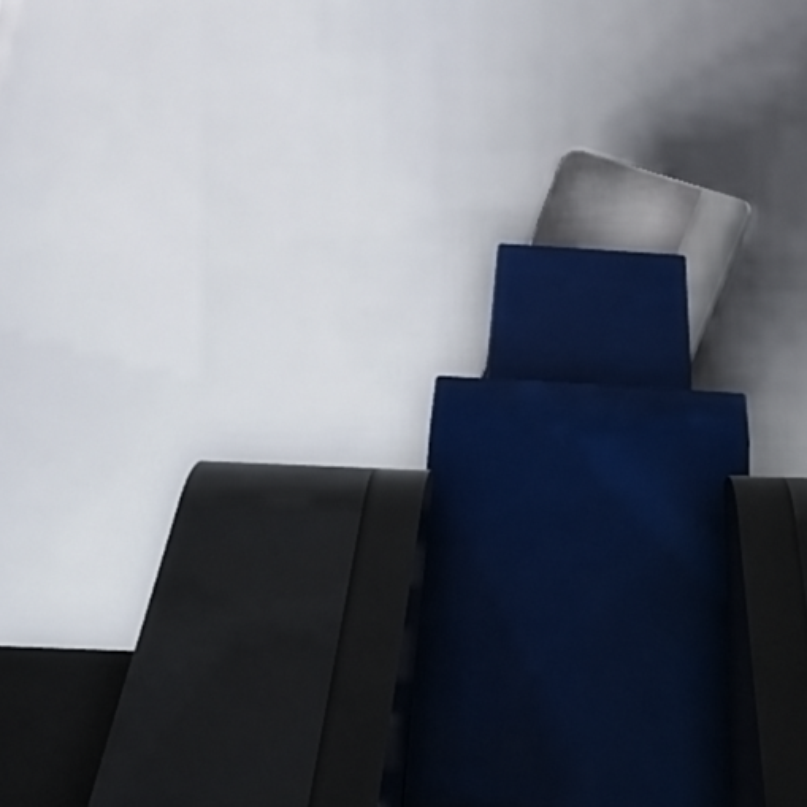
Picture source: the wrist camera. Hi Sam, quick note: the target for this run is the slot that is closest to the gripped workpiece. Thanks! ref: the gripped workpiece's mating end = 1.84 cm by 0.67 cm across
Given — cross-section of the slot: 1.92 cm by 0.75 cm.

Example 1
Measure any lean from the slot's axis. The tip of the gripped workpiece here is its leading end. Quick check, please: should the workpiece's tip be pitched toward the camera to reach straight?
No

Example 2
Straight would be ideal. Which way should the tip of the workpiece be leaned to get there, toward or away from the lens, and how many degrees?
Away from the lens, 5°

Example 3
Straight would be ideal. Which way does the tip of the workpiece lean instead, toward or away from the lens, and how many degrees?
Toward the lens, 5°

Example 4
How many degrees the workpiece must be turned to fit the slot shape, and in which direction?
13° clockwise
